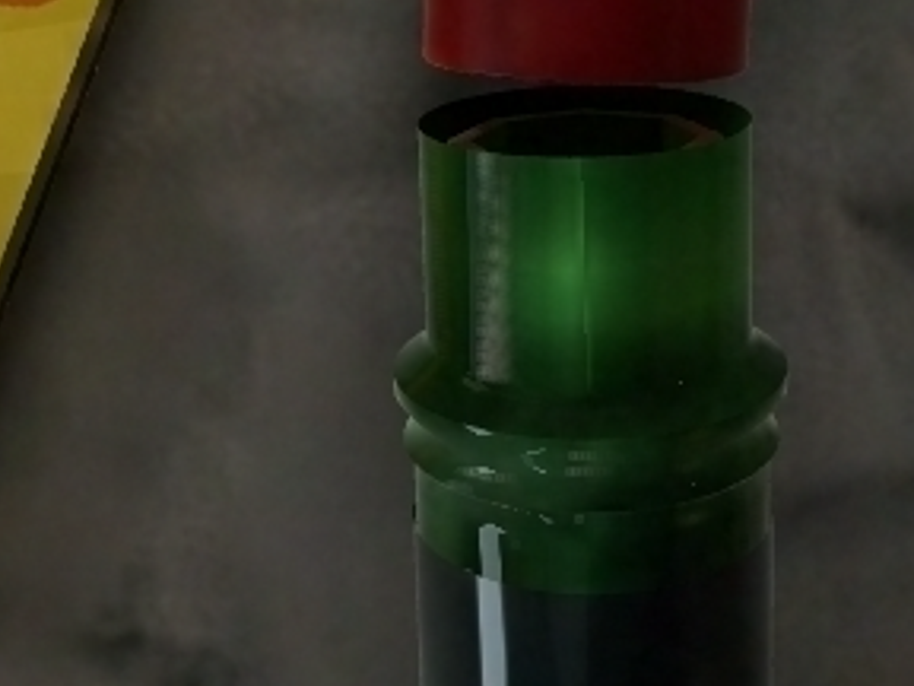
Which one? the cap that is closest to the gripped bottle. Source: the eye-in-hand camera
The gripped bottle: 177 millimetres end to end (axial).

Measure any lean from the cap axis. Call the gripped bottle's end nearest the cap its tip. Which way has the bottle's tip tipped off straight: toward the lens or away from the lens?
Toward the lens, by 4°.
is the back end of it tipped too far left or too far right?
right
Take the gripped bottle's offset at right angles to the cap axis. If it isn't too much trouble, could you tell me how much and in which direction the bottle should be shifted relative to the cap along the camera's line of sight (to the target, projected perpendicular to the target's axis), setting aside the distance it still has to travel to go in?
9 mm away from the camera
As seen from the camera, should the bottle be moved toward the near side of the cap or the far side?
far
